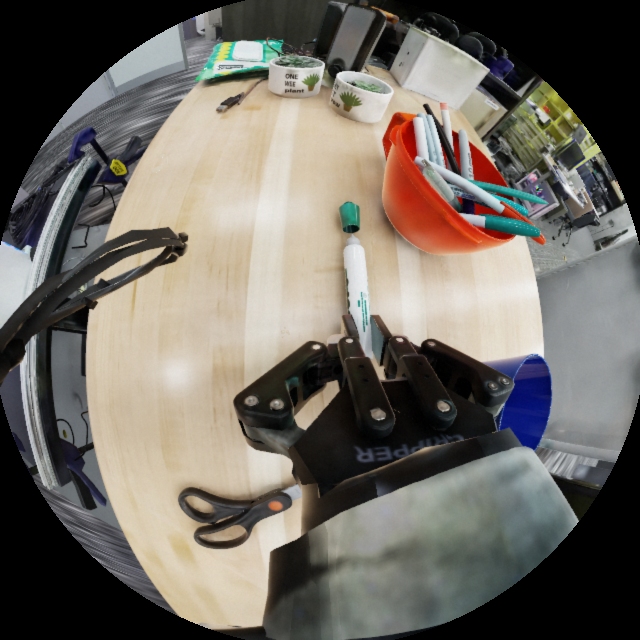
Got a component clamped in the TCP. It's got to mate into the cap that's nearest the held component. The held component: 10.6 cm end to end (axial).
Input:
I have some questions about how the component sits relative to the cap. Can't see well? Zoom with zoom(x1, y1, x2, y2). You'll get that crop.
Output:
zoom(310, 200, 410, 300)
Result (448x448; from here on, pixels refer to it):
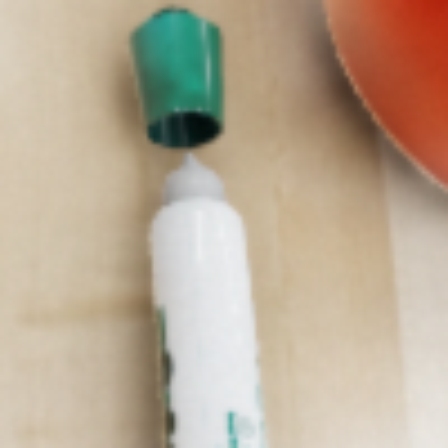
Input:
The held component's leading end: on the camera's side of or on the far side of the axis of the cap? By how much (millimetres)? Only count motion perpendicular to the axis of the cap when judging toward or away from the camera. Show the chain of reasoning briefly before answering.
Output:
Leading end at (188, 154), cap at (184, 130)
Gap along the axis ≈ 4.2 mm
Pushed straight in, it lands at (187, 135)
Its miss has a component of 5.2 px away from the camera
Scale that way ≈ 2.53 px/mm
Offset = 5.2 / 2.53 = 2.1 mm
Answer: 2.1 mm to the far side
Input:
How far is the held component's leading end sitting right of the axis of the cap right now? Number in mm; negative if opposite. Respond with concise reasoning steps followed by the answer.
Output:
Leading end at (188, 154), cap at (184, 130)
Gap along the axis ≈ 4.2 mm
Pushed straight in, it lands at (187, 135)
Its miss has a component of 1.6 px right
Scale that way ≈ 5.14 px/mm
Offset = 1.6 / 5.14 = 0.3 mm
Answer: +0.3
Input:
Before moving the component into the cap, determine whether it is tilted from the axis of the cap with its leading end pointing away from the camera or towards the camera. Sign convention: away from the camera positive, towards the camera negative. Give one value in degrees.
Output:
+5
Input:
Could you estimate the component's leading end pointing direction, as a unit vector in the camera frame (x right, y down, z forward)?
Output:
[-0.02, -0.98, 0.22]
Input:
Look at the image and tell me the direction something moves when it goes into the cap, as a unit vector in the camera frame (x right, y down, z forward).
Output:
[-0.03, -0.99, 0.13]
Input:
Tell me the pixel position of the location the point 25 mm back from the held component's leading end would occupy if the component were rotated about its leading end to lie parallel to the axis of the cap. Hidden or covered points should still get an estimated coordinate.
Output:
(200, 271)
